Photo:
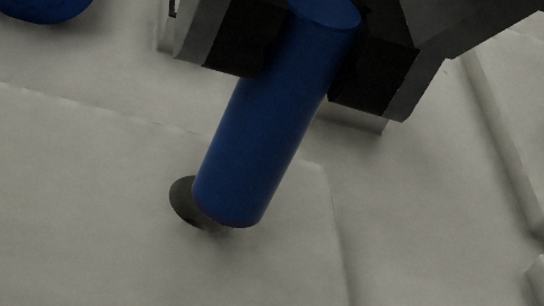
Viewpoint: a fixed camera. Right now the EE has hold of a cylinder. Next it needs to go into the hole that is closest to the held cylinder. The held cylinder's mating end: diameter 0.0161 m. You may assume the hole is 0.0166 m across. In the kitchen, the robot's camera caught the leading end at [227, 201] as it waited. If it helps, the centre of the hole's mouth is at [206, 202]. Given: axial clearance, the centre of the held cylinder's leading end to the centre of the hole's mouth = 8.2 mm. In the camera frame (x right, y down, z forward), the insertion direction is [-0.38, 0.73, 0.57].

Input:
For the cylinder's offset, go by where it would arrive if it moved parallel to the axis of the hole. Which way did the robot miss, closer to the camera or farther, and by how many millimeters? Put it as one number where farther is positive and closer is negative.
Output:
-6 mm

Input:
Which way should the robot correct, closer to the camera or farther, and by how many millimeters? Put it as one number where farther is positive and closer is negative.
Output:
+6 mm

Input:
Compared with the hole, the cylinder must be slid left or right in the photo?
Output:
Left

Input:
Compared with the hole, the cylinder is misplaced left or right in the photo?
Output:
Right

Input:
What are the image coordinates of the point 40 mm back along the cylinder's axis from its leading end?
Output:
[301, 49]

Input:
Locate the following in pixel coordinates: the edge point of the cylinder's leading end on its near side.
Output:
[216, 224]

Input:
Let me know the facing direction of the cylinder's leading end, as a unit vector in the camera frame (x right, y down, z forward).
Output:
[-0.38, 0.73, 0.57]

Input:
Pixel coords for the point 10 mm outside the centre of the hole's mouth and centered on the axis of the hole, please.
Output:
[221, 170]

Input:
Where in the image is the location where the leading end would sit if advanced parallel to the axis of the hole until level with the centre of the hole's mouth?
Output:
[214, 227]

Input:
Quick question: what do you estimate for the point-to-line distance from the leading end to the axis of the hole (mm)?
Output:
7 mm
